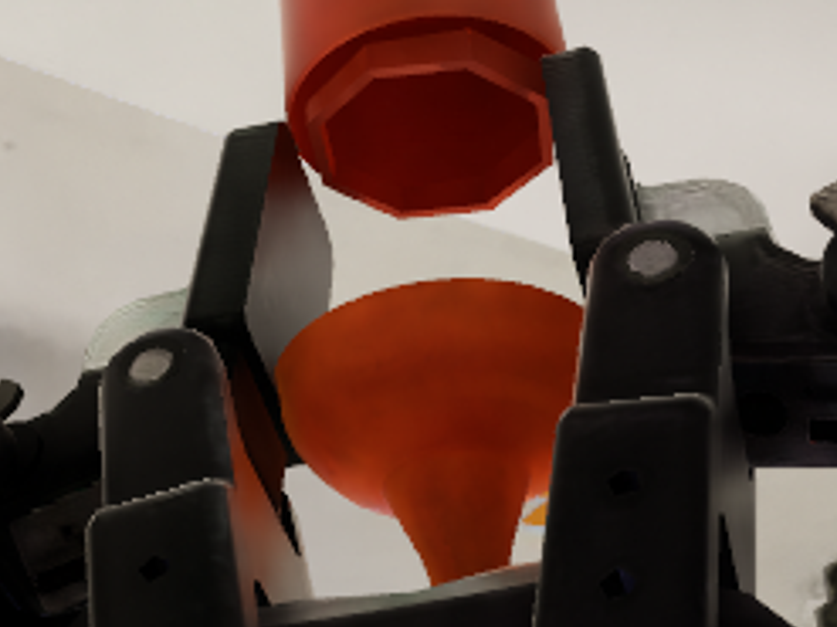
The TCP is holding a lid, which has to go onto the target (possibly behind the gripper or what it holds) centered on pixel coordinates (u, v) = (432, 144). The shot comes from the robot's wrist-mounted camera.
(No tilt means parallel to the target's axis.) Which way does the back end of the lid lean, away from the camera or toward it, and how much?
Toward the camera, 3 degrees.

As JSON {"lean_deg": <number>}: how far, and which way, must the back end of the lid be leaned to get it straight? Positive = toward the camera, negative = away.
{"lean_deg": -3}
